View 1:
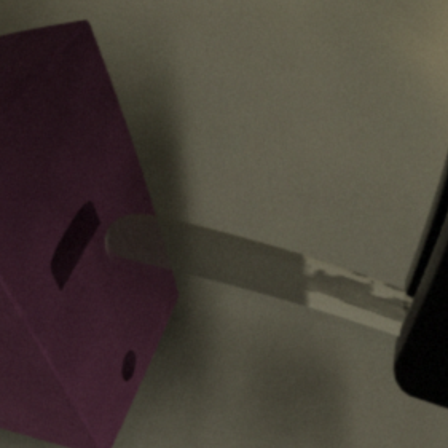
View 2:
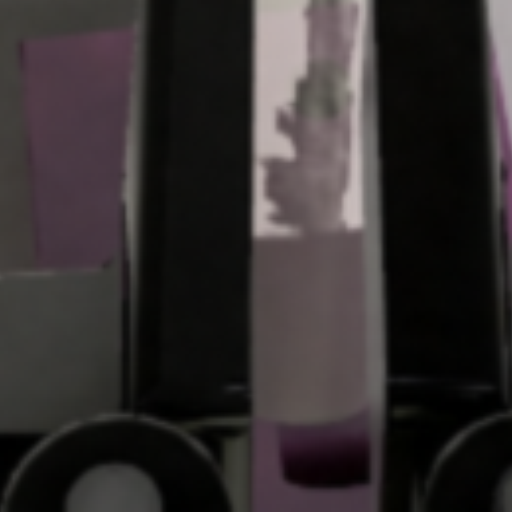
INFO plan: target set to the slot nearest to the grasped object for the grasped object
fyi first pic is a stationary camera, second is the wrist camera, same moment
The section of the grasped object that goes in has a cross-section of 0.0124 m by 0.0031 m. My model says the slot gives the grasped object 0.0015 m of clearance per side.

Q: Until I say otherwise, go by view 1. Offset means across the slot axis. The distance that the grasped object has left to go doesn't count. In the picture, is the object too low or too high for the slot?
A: It's too high in the picture.
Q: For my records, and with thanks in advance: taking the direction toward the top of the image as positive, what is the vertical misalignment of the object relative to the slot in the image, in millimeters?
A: +2 mm
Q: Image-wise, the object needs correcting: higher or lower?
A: Lower
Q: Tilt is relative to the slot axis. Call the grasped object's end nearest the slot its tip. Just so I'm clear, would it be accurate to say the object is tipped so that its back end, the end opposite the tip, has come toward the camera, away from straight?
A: No
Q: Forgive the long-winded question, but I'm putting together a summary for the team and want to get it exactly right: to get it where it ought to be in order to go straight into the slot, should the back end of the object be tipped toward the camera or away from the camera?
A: Toward
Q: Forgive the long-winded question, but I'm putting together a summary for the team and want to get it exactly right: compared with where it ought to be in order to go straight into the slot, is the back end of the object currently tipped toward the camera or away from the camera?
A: Away
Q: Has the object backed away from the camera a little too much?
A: Yes
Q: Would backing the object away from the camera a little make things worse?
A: Yes
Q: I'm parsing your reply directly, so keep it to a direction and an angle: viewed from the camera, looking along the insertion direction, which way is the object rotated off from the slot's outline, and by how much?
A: clockwise 9°
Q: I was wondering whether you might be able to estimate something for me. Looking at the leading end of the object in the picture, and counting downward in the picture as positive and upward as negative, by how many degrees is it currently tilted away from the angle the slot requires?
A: -10°
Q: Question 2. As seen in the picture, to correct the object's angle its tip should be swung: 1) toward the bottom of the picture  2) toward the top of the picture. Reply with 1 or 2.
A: 1
